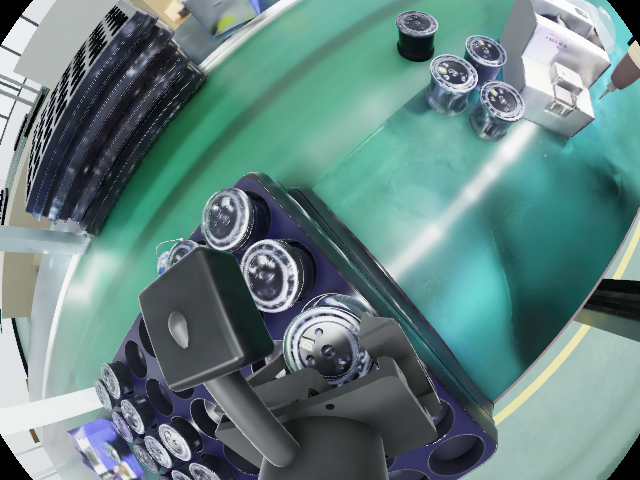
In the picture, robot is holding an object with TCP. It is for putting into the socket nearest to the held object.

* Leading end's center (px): (340, 328)
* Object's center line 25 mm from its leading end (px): (337, 335)
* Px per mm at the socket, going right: 0.9
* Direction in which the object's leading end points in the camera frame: [0.22, 0.09, 0.97]

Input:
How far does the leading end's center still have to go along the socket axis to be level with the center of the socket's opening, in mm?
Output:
Can't tell exactly from this far: roughly 0 to 21 mm. A closer look would help.
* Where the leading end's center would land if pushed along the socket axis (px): (342, 326)

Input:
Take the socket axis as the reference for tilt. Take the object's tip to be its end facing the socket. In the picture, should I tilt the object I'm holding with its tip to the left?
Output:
No

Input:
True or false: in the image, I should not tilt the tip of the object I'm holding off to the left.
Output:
True
